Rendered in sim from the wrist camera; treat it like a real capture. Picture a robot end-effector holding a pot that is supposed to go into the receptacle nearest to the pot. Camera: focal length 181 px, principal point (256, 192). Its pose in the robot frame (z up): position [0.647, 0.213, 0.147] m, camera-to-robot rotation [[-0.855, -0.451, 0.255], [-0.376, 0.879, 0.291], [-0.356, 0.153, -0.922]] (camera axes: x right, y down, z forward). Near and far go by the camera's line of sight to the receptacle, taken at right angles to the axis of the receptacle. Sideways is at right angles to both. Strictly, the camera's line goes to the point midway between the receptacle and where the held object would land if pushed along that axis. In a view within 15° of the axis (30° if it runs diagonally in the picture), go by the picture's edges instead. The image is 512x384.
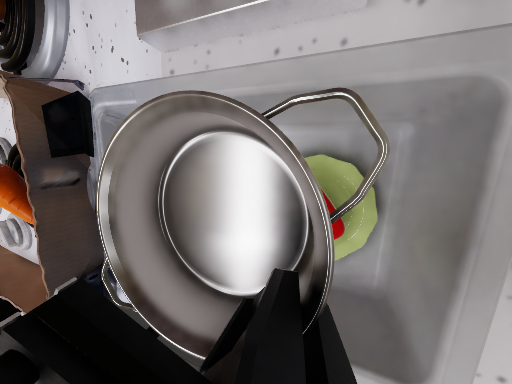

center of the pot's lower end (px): (225, 217)
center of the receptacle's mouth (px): (223, 219)
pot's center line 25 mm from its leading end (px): (190, 236)
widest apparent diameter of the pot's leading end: 175 px
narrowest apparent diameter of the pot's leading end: 148 px
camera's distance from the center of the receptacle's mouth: 12.7 cm
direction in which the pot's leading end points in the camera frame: [0.35, -0.15, 0.92]
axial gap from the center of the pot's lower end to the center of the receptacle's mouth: 29.6 mm
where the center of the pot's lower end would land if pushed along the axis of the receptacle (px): (249, 204)
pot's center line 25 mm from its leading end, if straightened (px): (189, 236)

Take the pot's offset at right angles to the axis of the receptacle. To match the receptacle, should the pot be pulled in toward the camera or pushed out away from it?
Pushed out

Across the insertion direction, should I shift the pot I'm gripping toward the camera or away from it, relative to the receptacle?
I should shift it away from the camera.

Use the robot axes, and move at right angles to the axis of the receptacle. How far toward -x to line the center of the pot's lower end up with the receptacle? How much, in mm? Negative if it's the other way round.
-12.4

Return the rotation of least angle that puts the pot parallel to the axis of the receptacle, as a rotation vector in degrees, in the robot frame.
[0, 0, 0]

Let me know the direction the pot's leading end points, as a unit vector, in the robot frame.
[0.00, 0.00, -1.00]
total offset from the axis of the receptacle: 22.8 mm
